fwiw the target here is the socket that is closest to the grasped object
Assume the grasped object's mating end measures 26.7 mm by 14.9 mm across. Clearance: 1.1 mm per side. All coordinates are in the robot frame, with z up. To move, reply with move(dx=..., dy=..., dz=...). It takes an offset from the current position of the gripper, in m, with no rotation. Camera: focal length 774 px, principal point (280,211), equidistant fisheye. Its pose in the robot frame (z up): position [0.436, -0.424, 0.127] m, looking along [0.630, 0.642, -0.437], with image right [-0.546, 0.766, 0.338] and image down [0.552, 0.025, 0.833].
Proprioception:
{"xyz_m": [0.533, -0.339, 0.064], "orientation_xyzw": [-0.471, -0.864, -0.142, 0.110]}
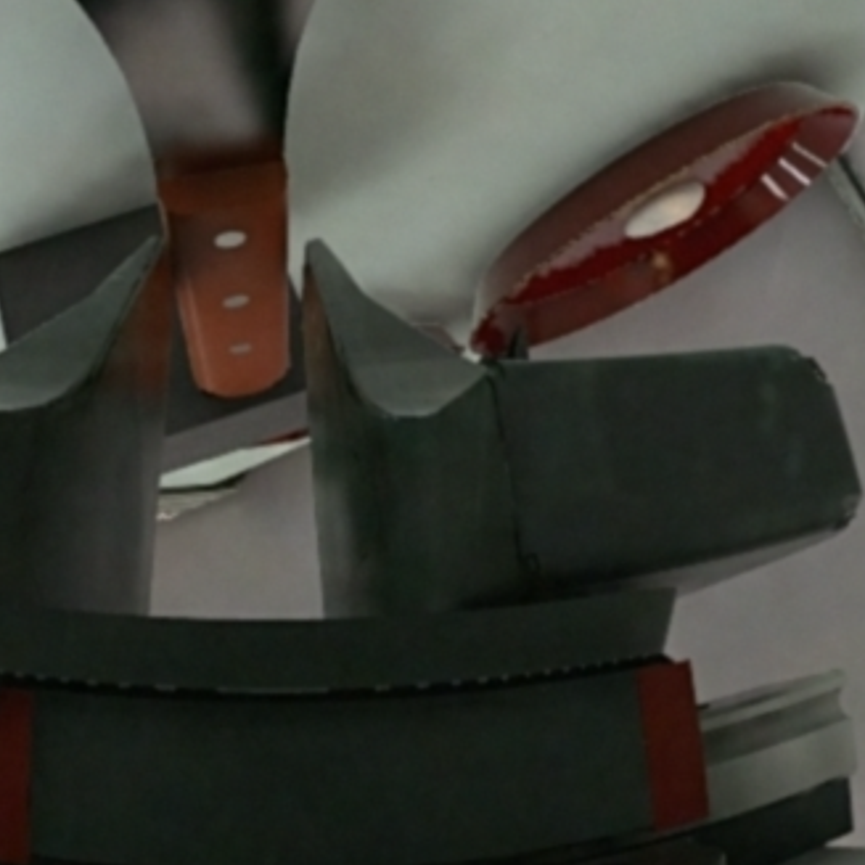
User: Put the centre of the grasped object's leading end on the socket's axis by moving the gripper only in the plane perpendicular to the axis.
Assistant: move(dx=-0.001, dy=0.001, dz=-0.003)
